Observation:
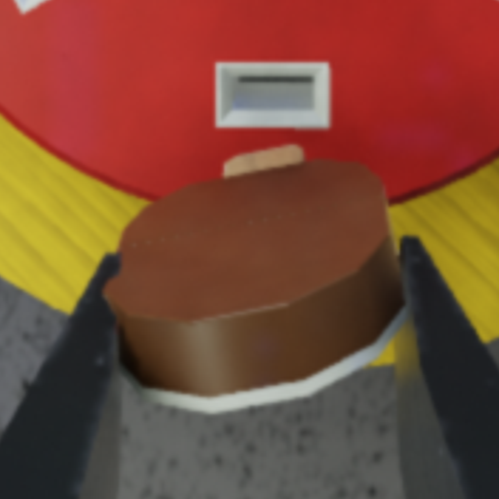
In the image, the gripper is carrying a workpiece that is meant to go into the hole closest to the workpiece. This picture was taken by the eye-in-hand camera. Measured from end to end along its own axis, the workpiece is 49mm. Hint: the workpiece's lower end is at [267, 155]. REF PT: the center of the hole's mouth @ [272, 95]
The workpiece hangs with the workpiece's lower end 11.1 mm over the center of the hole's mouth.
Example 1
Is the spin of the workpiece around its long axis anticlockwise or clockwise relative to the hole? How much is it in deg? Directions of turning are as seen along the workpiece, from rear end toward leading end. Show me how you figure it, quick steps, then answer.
Across its leading end, its midline runs from [233, 162] to [301, 148]
Matched to the hole, that would run from [232, 155] to [301, 155]
So it's rolled about 12° anticlockwise
Final answer: 12 degrees anticlockwise

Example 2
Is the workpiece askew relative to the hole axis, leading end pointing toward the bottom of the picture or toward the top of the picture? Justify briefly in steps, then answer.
Leading end at [267, 155]
30 mm back along its center line: [258, 263]
If it were straight, that would be at [257, 236]
The difference has a component of 26.7 px toward the bottom of the picture
At about 10.72 px/mm, that's 26.7 / 10.72 = 2.5 mm
Its rear end leans asin(2.5 / 30) = 5° that way, so its leading end points toward the top of the picture
Final answer: up

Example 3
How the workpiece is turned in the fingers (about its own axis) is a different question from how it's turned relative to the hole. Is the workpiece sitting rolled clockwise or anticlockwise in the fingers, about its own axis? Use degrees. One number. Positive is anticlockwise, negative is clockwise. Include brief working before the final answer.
Across its leading end, its midline runs from [233, 162] to [301, 148]
Square in the fingers, that would run from [232, 154] to [301, 156]
So it's rolled about 13° anticlockwise
Final answer: 13

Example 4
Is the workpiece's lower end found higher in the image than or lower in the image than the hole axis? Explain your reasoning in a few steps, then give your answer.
Leading end at [267, 155], hole at [272, 95]
Gap along the axis ≈ 11.1 mm
Pushed straight in, it lands at [270, 132]
Its miss has a component of 37.5 px toward the bottom of the picture
Scale that way ≈ 8.17 px/mm
Offset = 37.5 / 8.17 = 4.6 mm
Final answer: lower
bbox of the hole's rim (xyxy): [224, 70, 321, 119]
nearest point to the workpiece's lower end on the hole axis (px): [269, 115]
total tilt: 5 degrees
